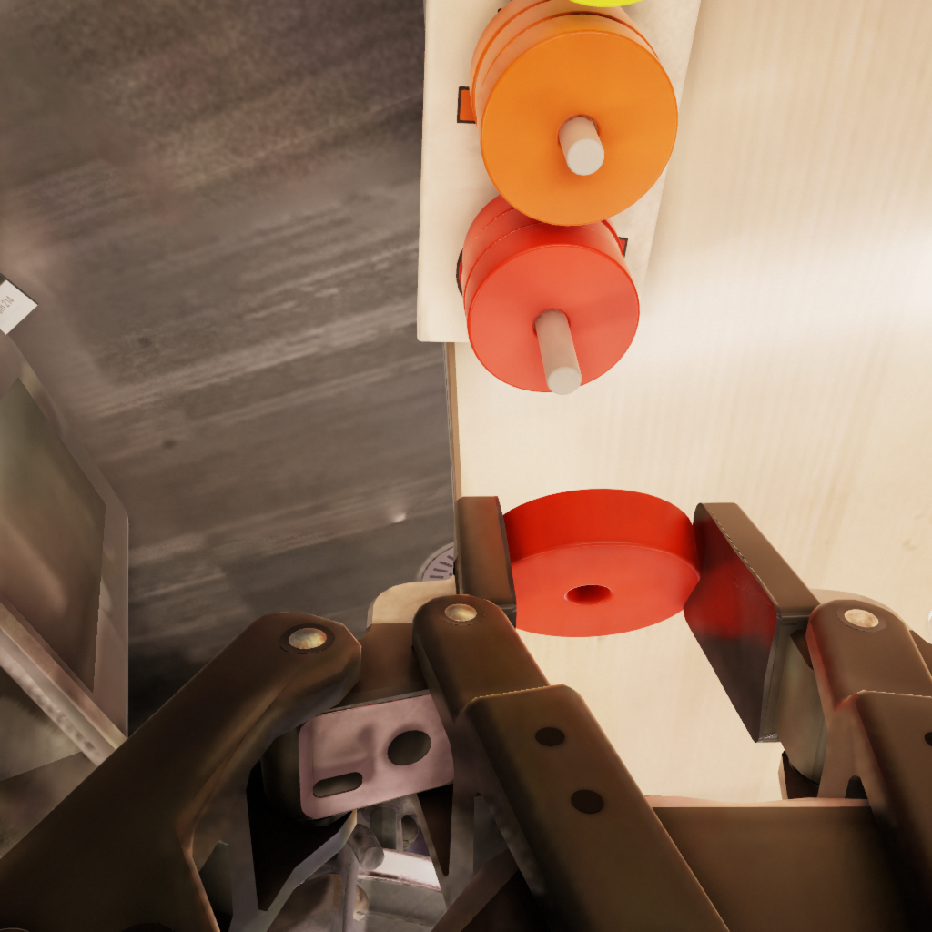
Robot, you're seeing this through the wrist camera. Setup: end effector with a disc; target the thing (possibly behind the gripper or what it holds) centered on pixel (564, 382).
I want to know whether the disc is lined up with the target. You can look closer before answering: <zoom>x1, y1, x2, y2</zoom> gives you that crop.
<zoom>300, 280, 730, 710</zoom>
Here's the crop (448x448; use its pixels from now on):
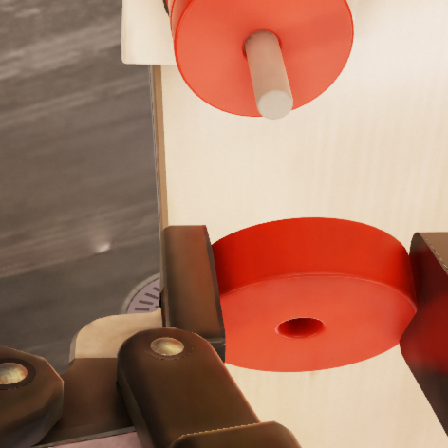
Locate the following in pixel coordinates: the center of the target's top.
x=275, y=106
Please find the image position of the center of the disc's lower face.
x=298, y=273
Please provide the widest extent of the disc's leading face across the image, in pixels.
222
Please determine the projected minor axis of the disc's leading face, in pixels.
104
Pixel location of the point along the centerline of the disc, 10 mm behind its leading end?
x=303, y=327
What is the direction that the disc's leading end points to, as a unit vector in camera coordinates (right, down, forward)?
[-0.02, -0.84, 0.54]
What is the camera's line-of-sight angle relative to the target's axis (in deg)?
36
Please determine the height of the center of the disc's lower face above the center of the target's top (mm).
35
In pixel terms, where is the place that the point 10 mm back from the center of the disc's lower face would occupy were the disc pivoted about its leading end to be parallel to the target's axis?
x=307, y=317
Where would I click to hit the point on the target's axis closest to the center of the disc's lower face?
x=304, y=231
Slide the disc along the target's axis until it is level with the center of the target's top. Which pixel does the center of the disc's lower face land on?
x=270, y=145
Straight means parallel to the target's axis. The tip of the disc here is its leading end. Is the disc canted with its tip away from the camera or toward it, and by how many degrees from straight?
Tip toward the camera, 16°
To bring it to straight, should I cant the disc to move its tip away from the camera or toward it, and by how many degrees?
Tip away from the camera, 16°
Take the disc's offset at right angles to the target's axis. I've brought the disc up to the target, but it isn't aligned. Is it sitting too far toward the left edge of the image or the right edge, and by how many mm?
The left edge, 3 mm
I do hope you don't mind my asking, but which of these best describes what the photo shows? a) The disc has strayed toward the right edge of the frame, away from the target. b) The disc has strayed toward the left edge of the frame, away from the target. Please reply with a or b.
b
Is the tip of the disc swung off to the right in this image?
Yes.
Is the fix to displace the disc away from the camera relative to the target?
No
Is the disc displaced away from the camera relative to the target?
Yes
